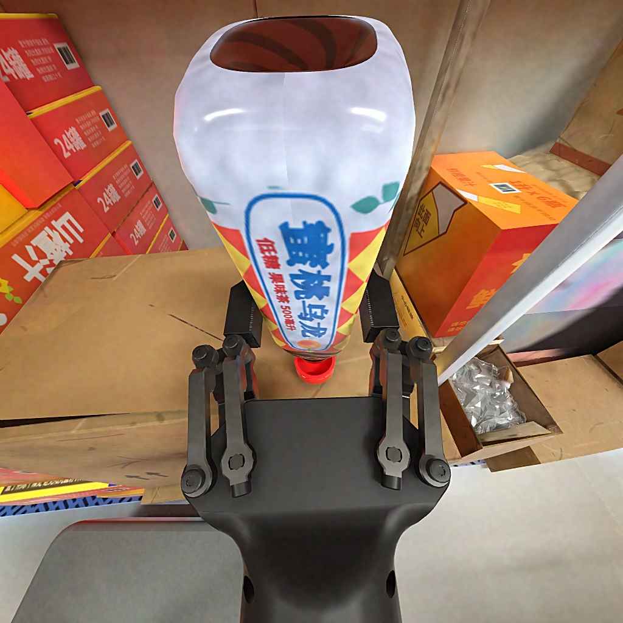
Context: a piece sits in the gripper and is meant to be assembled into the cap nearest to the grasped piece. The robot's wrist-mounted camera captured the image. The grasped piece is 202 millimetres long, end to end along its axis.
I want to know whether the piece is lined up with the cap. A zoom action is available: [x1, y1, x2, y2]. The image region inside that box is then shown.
[210, 210, 410, 410]
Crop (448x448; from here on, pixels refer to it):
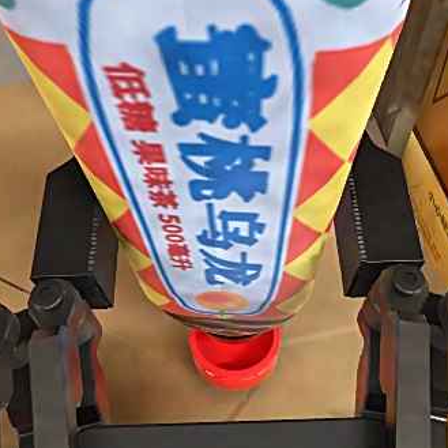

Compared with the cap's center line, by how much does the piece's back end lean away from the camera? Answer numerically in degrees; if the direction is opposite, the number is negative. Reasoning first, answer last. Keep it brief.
If it were straight, the piece would be seen about 30° from end-on
It's seen about 20° from end-on
Its back end leans 30 - 20 = 10° closer to the camera, so its leading end points farther from the camera
Answer: -10

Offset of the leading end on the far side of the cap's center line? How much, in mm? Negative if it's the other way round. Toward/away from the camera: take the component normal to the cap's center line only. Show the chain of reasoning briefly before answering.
Leading end at x=234, y=306, cap at x=234, y=333
Gap along the axis ≈ 8.5 mm
Pushed straight in, it lands at x=234, y=315
Its miss has a component of 17.5 px farther from the camera
Scale that way ≈ 2.02 px/mm
Offset = 17.5 / 2.02 = 8.7 mm
Answer: 8.7

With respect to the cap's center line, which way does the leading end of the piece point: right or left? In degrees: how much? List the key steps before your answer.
Leading end at x=234, y=306
50 mm back along its center line: x=231, y=257
If it were straight, that would be at x=231, y=235
The difference has a component of 1.4 px left
At about 2.8 px/mm, that's 1.4 / 2.8 = 0.5 mm
Its back end leans asin(0.5 / 50) = 1° that way, so its leading end points right
Answer: 1° right
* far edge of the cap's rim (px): x=233, y=299
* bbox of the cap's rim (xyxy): [195, 299, 274, 370]
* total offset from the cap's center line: 8.7 mm
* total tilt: 10°
